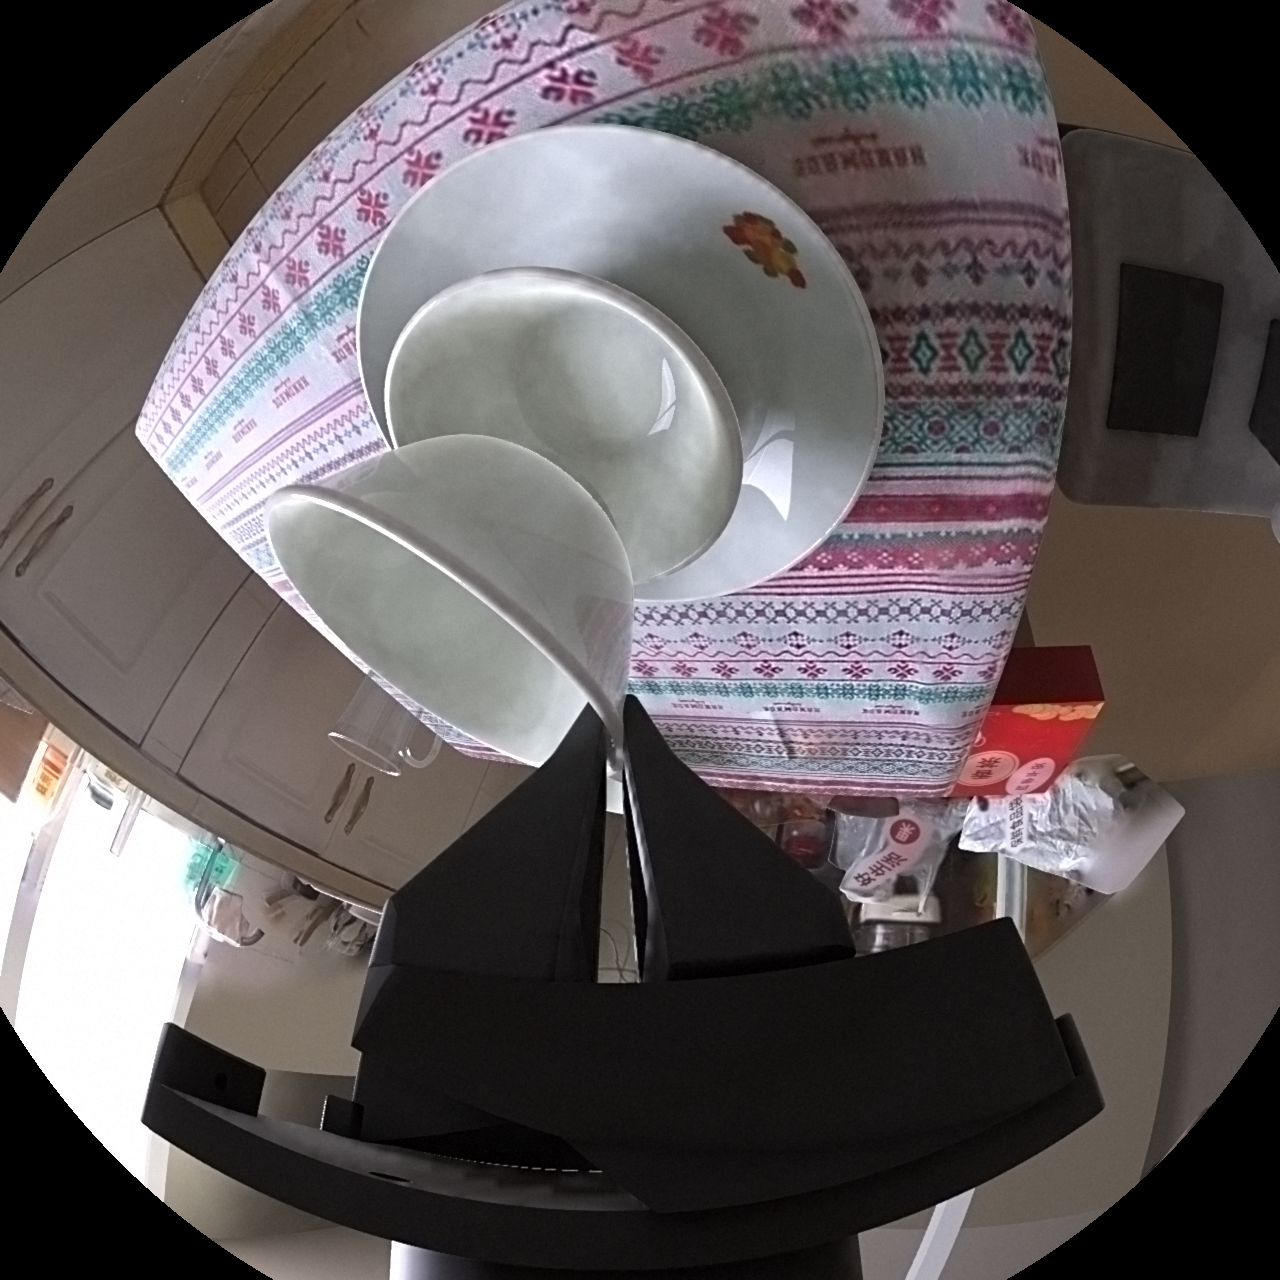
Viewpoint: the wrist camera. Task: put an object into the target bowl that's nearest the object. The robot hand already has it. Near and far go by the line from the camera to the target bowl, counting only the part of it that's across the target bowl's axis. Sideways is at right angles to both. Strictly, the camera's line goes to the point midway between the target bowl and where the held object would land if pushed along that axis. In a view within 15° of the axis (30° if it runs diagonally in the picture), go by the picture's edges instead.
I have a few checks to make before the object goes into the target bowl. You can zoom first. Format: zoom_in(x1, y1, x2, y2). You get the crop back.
zoom_in(330, 70, 980, 720)
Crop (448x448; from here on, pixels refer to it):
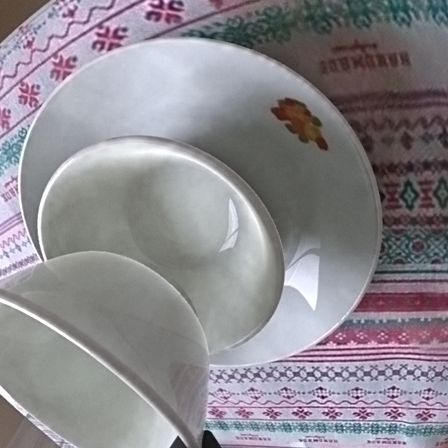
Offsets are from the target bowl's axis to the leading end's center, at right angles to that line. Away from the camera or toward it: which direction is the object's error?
Away from the camera.
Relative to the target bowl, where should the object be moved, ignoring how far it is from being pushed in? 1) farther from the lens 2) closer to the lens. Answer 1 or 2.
2
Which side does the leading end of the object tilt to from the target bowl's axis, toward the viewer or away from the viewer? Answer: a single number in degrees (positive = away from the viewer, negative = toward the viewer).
-7
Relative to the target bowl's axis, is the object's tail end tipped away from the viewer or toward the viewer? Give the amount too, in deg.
Away, 7°
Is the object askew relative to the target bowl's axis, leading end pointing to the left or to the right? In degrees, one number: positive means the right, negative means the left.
7
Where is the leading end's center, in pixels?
(141, 307)
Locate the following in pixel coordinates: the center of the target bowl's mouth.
(146, 266)
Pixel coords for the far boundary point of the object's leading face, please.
(125, 334)
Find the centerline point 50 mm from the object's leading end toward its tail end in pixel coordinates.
(71, 399)
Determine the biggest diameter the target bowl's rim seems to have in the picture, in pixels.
245 px
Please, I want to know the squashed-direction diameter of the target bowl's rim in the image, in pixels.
190 px
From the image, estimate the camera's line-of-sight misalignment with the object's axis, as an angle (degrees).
55°
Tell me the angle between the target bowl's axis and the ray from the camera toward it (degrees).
43°
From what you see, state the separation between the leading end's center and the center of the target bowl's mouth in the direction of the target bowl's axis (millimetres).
7.1 mm
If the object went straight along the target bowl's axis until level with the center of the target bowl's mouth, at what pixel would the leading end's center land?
(148, 296)
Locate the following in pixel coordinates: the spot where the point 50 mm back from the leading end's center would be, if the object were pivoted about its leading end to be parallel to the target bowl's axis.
(88, 404)
